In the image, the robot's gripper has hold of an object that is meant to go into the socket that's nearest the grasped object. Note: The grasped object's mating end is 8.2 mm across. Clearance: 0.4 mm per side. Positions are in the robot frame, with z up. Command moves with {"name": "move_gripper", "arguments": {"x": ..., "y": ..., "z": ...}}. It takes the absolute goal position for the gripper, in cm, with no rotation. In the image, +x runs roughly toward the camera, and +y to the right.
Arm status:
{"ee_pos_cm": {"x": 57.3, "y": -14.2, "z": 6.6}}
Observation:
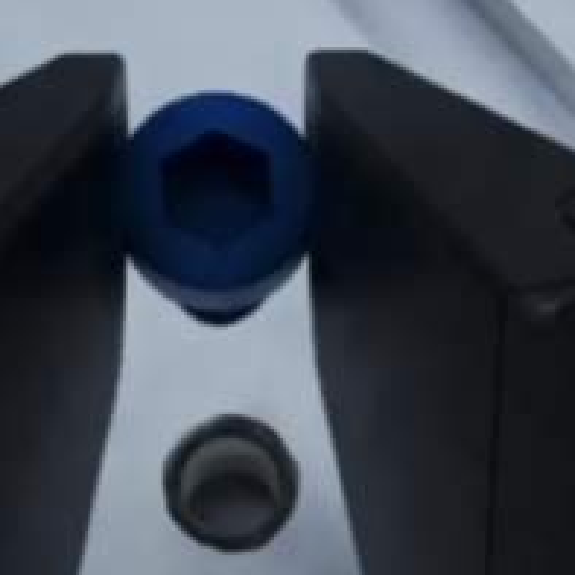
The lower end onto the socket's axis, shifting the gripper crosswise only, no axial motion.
{"name": "move_gripper", "arguments": {"x": 57.9, "y": -14.2, "z": 6.6}}
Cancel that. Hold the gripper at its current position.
{"name": "move_gripper", "arguments": {"x": 57.3, "y": -14.2, "z": 6.6}}
